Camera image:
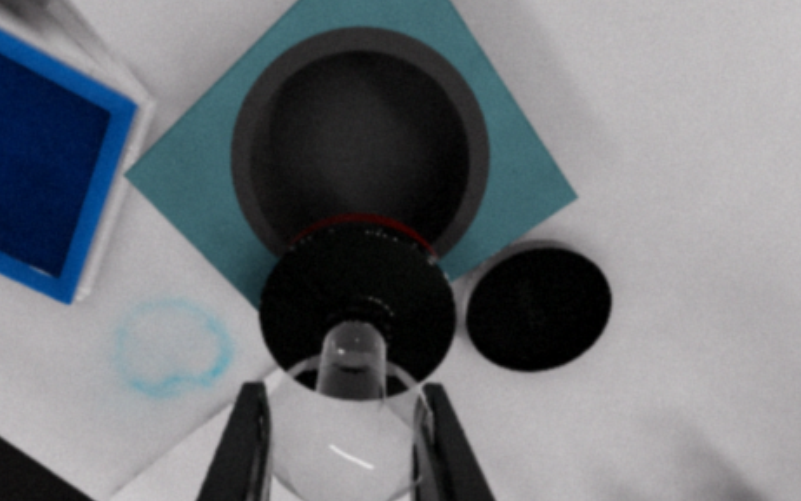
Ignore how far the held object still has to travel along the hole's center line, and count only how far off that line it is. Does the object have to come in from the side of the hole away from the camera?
Yes
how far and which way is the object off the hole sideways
3 mm right
